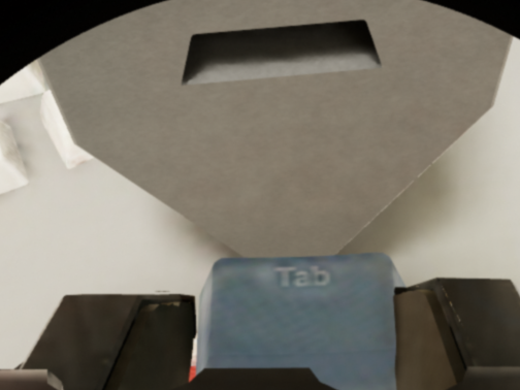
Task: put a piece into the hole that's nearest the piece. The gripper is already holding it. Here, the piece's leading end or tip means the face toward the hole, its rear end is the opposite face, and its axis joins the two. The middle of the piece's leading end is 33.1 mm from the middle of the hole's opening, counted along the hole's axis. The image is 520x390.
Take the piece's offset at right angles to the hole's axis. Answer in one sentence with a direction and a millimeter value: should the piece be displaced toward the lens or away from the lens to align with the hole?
It should be displaced 2.2 mm toward the lens.
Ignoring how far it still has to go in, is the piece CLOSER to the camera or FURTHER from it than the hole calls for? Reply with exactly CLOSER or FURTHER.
FURTHER
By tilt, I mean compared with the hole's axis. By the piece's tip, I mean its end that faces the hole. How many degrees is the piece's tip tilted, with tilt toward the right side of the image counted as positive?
3°
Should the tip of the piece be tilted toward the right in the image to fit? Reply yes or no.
no
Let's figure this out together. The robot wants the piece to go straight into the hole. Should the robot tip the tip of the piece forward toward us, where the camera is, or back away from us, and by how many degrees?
Forward toward us, 10 degrees.
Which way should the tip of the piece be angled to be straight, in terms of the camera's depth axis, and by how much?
Toward the camera, 10°
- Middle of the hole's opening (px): [280, 52]
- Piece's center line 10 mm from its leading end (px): [304, 335]
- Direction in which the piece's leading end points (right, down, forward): [-0.03, -0.82, 0.57]
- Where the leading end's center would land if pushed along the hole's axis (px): [280, 62]
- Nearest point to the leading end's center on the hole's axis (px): [302, 261]
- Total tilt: 10 degrees
